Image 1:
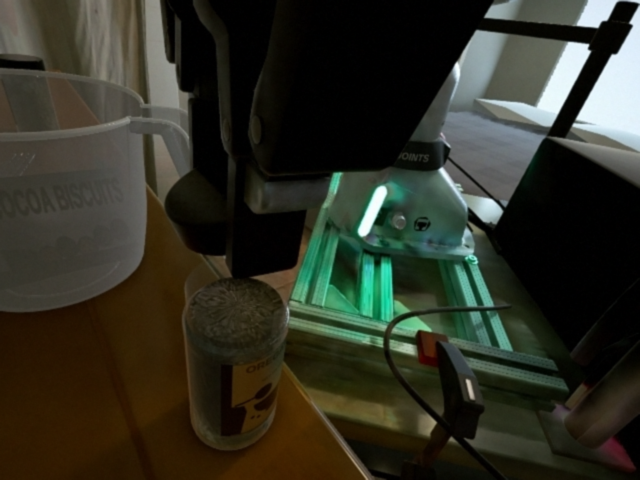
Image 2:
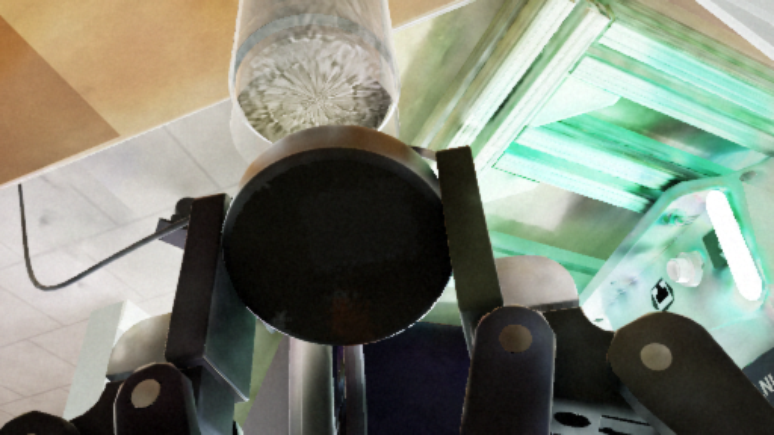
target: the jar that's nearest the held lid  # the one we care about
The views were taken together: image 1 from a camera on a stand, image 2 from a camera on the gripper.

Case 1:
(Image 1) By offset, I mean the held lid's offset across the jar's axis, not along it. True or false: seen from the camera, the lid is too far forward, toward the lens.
False
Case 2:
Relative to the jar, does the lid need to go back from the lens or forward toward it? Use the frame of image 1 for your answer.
Forward toward the lens, 4.9 mm.
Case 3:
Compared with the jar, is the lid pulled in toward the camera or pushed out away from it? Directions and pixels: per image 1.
Pushed out
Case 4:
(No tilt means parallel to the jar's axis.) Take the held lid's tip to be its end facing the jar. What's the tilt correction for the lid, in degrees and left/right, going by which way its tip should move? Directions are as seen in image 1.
19° left
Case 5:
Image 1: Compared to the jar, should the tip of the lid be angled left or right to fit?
Left.
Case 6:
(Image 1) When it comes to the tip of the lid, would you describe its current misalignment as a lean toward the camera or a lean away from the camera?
Away
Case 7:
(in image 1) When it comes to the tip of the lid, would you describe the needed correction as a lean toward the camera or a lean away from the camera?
Toward
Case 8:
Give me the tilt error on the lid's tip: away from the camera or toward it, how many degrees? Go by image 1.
Away from the camera, 6°
